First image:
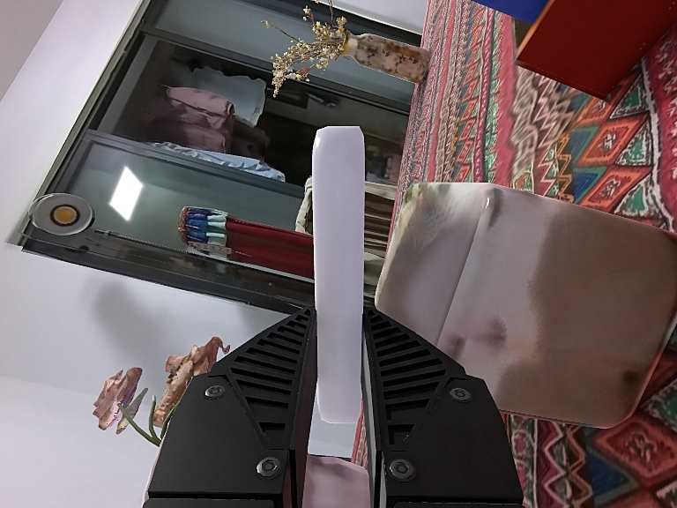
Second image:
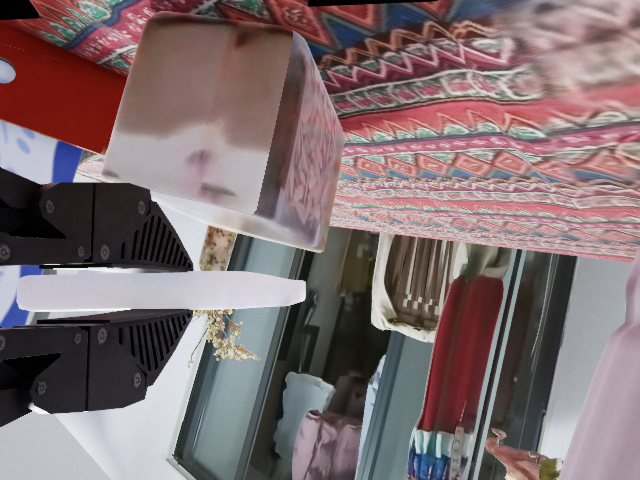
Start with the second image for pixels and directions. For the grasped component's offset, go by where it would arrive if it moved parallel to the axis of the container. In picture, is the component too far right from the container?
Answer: No
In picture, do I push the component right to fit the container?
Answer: Yes
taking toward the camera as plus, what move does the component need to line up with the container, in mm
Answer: -7.8 mm
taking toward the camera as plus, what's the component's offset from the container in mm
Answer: +7.8 mm
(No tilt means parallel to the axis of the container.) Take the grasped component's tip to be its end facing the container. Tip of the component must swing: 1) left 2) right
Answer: 2
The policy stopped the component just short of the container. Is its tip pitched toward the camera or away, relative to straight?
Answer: Its tip is pitched away from the camera.
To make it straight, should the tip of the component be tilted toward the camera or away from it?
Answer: The tip should be tilted 4° toward the camera.
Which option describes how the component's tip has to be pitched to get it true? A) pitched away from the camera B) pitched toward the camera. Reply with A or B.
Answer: B
